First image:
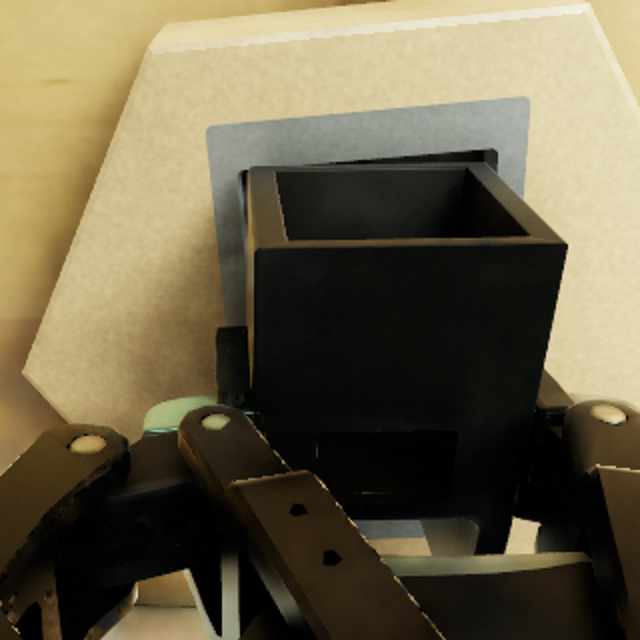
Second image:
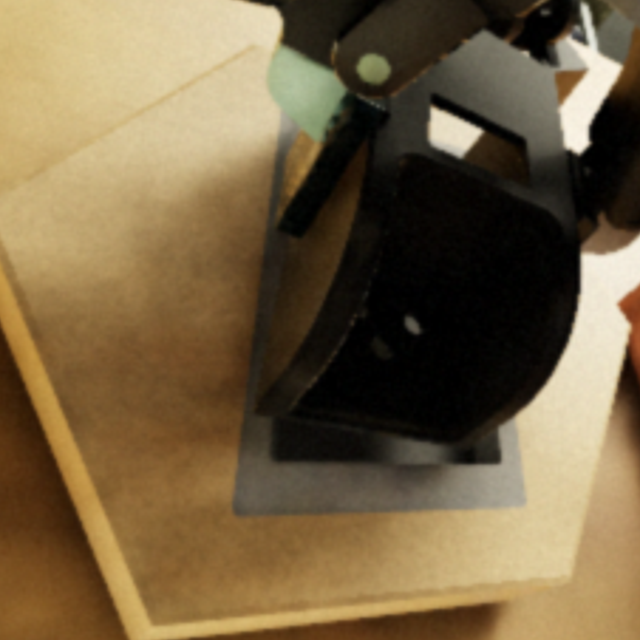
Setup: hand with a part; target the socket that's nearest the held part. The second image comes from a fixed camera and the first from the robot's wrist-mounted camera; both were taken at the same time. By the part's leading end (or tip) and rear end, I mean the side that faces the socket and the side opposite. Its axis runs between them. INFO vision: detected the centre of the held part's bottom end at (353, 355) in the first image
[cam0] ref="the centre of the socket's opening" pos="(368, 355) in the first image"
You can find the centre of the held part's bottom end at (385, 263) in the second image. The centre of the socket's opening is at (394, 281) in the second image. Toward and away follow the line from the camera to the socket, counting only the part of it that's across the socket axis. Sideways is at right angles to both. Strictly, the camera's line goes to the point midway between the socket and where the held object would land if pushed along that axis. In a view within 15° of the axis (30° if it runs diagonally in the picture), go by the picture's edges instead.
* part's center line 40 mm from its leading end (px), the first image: (387, 469)
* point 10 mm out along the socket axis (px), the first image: (373, 379)
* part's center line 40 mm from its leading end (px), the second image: (479, 160)
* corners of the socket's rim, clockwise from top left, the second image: (301, 121), (469, 173), (502, 465), (269, 461)
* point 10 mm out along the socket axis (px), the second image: (412, 259)
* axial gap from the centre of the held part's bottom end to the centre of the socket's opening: 3.2 mm
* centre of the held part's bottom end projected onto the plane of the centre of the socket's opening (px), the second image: (380, 270)
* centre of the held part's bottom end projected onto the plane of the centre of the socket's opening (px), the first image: (352, 347)
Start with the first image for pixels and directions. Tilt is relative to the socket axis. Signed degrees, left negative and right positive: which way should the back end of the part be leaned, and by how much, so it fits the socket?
-4°
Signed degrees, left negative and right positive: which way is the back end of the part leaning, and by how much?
+4°
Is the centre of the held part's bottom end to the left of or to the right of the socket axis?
left
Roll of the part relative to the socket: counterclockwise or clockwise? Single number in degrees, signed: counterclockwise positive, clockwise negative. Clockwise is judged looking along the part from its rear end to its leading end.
-5
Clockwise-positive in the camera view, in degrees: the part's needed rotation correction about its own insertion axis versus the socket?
-5°
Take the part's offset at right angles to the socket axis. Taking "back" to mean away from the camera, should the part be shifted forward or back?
back
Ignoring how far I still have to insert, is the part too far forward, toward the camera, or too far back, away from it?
It's too far forward.
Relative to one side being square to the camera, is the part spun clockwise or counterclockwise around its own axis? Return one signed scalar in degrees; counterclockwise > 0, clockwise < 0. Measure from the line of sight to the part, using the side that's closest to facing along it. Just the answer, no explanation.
-18
